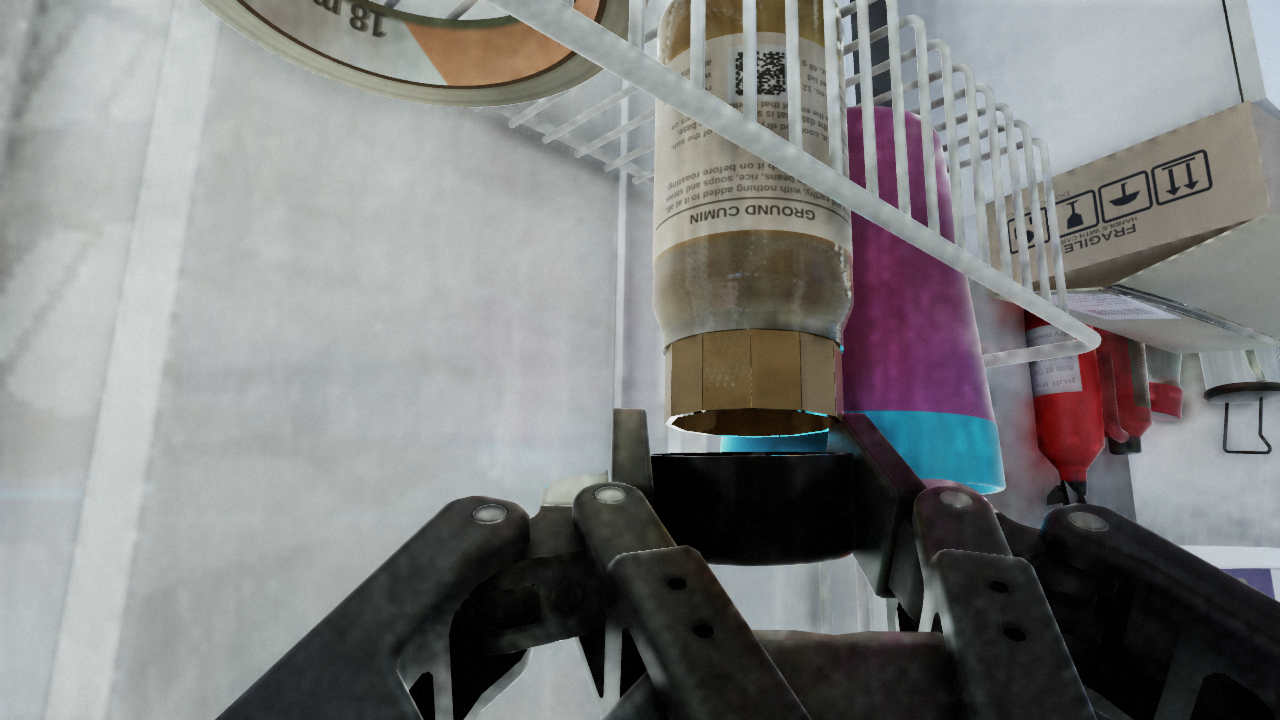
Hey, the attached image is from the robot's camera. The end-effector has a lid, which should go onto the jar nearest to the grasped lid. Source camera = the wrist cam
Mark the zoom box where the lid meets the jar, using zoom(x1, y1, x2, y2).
zoom(500, 260, 900, 660)
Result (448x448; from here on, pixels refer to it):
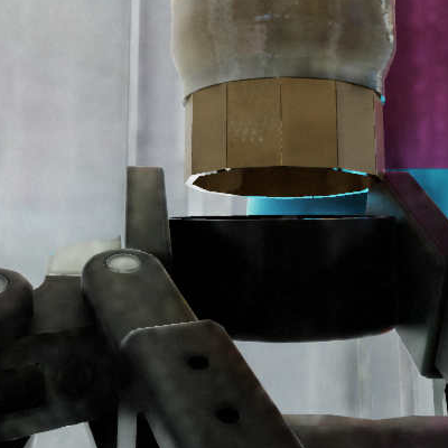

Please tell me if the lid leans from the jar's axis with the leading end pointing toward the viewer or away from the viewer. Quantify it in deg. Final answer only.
Toward, 8°

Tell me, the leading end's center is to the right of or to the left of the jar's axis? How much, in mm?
Left, 2 mm
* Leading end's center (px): x=273, y=216
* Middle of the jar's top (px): x=284, y=184
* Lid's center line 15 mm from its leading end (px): x=275, y=299
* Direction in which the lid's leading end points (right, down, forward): [-0.01, -0.99, 0.10]
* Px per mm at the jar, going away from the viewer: 0.8
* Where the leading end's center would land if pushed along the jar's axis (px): x=273, y=181
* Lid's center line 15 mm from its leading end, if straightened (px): x=273, y=300
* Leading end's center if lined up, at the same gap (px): x=284, y=219
